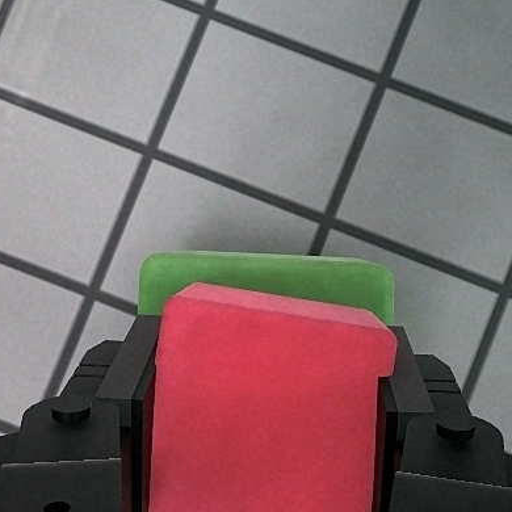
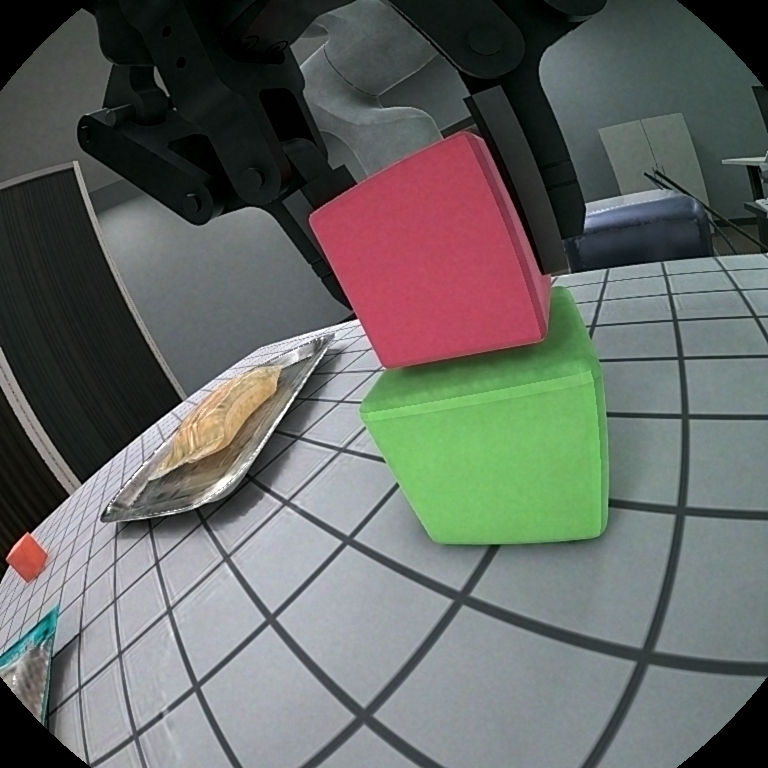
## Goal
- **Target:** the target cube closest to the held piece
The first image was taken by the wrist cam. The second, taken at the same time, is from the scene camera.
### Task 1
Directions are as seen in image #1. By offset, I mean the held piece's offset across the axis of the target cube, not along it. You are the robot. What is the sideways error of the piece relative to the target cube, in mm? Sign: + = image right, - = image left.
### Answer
+1.1 mm
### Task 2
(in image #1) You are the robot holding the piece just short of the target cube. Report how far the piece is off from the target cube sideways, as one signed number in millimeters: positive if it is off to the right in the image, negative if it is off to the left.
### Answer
+1.1 mm
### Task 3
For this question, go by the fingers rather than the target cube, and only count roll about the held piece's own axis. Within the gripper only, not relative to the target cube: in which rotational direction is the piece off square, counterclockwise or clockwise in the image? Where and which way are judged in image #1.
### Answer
Clockwise
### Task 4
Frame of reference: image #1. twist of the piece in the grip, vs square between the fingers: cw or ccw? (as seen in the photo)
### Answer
cw
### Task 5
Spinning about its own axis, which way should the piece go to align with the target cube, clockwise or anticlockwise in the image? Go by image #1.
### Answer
It should go anticlockwise.
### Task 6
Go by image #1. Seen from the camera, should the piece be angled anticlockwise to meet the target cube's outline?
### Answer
Yes
